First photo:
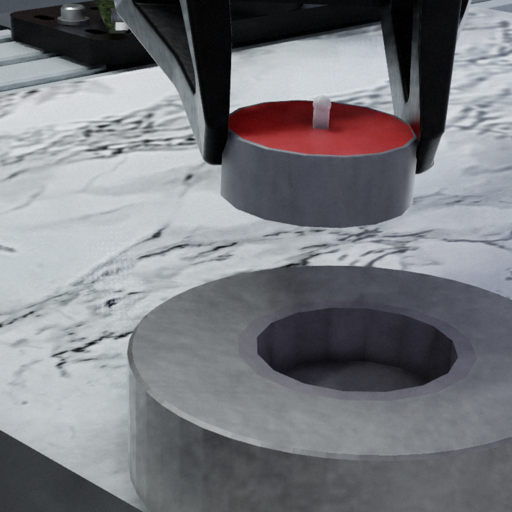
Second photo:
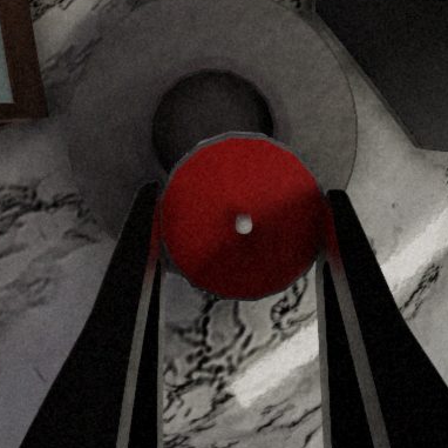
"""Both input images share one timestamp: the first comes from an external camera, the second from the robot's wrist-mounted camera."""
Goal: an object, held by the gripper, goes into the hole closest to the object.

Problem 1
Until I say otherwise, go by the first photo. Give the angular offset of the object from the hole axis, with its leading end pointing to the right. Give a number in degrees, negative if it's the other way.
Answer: -1
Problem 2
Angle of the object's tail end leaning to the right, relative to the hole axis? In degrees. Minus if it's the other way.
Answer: 1
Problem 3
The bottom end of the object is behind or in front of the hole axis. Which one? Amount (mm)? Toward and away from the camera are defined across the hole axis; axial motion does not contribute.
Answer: 15.6 mm behind
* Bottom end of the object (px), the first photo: (315, 194)
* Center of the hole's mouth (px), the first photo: (356, 347)
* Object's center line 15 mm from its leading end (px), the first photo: (320, 121)
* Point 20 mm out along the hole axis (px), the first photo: (362, 252)
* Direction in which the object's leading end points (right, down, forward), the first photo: [-0.07, 0.91, 0.41]
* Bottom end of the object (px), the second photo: (241, 208)
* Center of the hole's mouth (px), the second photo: (212, 135)
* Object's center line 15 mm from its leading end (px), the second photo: (243, 221)
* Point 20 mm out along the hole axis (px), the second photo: (211, 139)
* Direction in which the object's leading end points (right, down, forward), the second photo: [-0.12, -0.12, 0.99]
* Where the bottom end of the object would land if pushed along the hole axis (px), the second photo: (236, 191)
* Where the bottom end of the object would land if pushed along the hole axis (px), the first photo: (310, 313)
